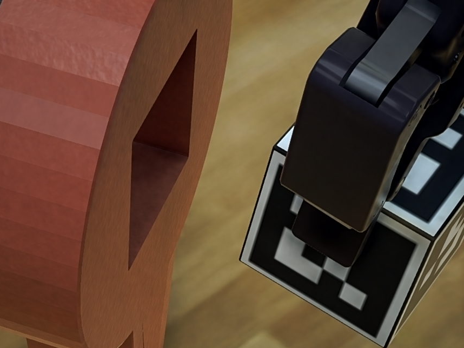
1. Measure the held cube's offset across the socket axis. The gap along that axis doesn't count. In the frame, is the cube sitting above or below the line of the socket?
Above
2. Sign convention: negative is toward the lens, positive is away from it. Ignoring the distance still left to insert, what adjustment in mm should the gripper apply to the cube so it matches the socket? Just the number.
-8.7
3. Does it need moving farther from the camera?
No.
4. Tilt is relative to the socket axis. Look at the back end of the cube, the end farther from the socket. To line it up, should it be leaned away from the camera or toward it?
Away
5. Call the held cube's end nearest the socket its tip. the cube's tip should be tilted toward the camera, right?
yes
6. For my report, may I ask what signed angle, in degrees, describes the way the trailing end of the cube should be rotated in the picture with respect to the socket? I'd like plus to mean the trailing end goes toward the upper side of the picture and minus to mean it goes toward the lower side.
+14.2°
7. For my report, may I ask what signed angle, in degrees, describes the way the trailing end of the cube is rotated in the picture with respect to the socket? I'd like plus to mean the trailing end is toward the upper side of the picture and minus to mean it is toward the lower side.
-14.2°
